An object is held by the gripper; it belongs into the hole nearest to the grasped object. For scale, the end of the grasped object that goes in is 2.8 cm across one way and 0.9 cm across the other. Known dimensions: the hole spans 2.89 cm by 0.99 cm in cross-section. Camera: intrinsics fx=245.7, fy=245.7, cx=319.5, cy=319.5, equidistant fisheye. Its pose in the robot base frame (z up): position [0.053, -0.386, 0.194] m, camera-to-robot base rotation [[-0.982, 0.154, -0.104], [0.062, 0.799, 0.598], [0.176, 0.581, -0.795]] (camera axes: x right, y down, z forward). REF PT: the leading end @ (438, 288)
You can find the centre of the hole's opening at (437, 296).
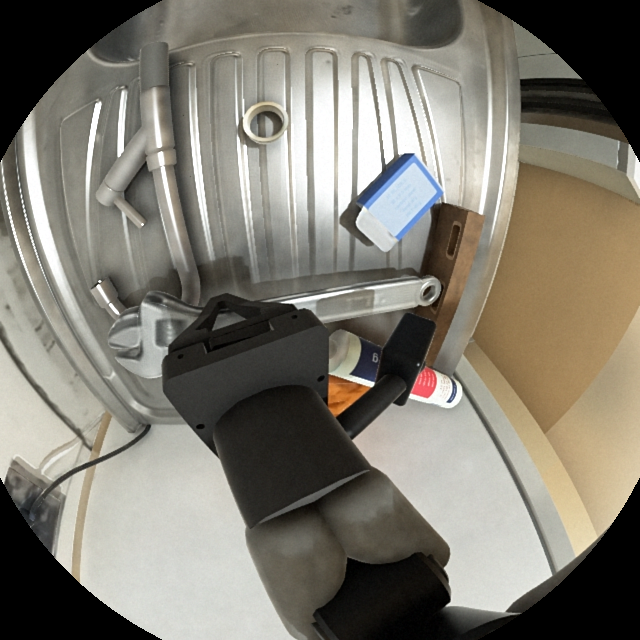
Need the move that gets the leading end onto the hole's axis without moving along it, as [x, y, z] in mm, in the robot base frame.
[1.1, 8.9, -0.1]
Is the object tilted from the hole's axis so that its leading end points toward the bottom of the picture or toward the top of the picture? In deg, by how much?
6.6° up
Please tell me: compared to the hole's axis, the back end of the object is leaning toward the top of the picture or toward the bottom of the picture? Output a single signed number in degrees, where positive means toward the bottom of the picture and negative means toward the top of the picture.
6.6
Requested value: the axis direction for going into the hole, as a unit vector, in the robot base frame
[-0.99, 0.12, 0.00]
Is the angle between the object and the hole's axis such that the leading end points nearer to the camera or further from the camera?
further
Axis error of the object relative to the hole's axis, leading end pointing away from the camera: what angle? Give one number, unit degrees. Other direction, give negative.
1.7
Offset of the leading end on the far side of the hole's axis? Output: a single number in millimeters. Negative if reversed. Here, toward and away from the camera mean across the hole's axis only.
-4.6
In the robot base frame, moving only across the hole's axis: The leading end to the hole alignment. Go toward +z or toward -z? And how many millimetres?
0.1 mm -z
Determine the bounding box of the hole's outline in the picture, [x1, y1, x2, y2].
[431, 282, 443, 310]
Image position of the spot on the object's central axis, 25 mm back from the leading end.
(417, 292)
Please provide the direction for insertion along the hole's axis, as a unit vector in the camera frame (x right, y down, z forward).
[0.98, -0.06, 0.18]
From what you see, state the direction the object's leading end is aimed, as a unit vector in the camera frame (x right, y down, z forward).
[0.97, -0.17, 0.19]
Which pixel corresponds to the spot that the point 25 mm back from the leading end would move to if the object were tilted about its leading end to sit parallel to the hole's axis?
(417, 288)
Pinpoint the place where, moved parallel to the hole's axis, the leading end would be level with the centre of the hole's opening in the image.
(440, 288)
